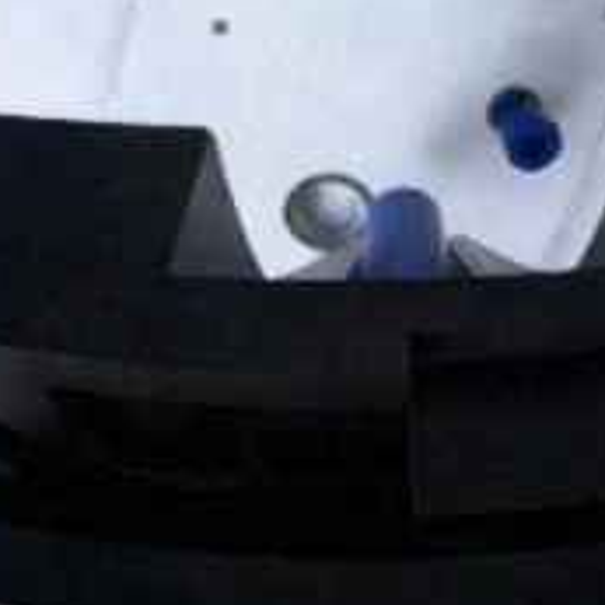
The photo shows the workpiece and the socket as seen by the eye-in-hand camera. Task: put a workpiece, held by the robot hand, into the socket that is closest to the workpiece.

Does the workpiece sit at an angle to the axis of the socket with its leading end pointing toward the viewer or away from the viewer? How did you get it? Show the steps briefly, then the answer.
If it were straight, the workpiece would be seen about 33° from end-on
It's seen about 22° from end-on
Its back end leans 33 - 22 = 11° toward the viewer, so its leading end points away from the viewer
Answer: away

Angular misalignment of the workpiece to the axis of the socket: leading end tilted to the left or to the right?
right

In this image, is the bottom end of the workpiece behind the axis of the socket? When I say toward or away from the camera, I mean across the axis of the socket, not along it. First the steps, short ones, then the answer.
Leading end at (403, 220), socket at (330, 213)
Gap along the axis ≈ 19.2 mm
Pushed straight in, it lands at (394, 177)
Its miss has a component of 27.9 px toward the viewer
Scale that way ≈ 3.6 px/mm
Offset = 27.9 / 3.6 = 7.7 mm
Answer: no

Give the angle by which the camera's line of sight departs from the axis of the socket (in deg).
32

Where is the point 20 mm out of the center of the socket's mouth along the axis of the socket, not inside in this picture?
(334, 261)

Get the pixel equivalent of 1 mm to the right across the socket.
4.3
